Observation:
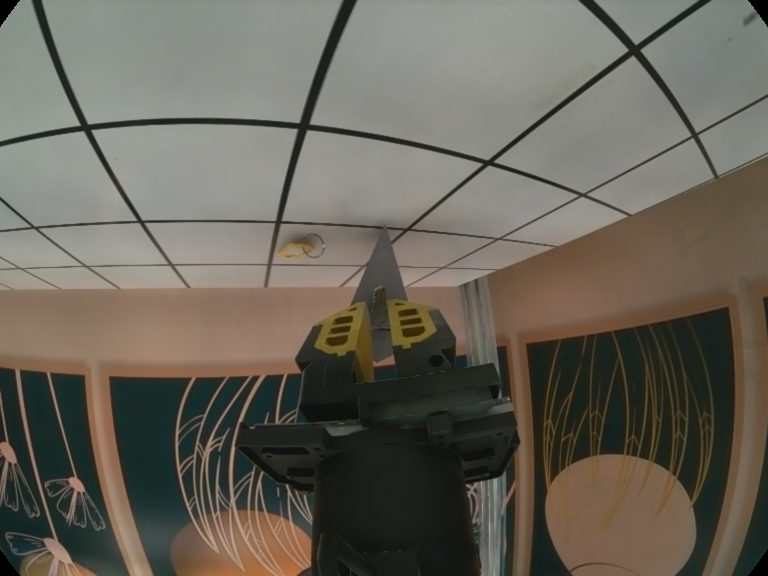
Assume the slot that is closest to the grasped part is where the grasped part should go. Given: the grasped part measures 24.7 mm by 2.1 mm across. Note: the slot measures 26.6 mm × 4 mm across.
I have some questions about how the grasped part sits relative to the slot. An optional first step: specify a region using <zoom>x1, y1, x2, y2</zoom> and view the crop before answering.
<zoom>320, 270, 420, 370</zoom>
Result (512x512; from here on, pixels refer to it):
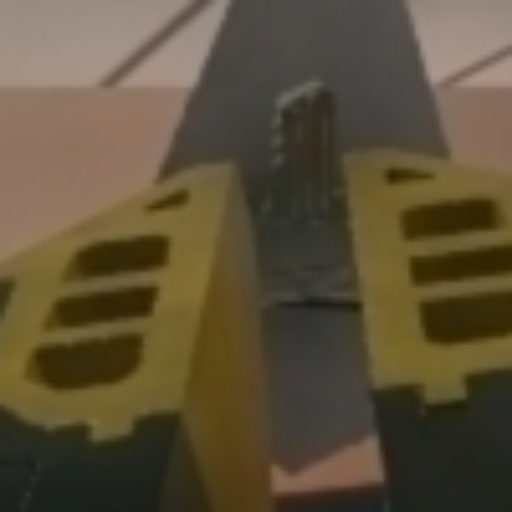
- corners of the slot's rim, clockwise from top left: x=204, y=271, x=404, y=282, x=402, y=312, x=202, y=301
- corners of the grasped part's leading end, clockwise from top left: x=225, y=298, x=379, y=272, x=382, y=286, x=228, y=313
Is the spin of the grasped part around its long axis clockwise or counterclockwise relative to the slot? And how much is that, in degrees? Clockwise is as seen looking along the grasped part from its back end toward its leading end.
counterclockwise, 14°
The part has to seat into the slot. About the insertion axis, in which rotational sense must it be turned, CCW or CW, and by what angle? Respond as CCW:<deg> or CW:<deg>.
CW:14
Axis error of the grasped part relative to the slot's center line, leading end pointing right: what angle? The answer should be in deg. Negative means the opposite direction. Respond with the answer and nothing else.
1
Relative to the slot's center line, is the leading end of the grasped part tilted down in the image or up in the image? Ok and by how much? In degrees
down, 19°
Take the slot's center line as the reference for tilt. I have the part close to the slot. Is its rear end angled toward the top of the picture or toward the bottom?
Top
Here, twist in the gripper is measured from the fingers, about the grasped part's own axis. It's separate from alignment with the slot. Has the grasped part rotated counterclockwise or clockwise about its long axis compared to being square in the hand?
counterclockwise
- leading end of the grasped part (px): x=304, y=292
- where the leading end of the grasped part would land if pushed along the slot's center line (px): x=303, y=295
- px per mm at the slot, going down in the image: 7.5
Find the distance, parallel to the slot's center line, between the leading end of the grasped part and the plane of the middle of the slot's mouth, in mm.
Can't tell exactly when looking along the axis: roughly 0 to 17 mm. A look from the side would help.
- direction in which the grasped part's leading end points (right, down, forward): [-0.01, 0.51, 0.86]
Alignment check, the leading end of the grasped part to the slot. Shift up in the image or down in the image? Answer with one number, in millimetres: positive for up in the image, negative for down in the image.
0.5
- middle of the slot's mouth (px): x=303, y=292
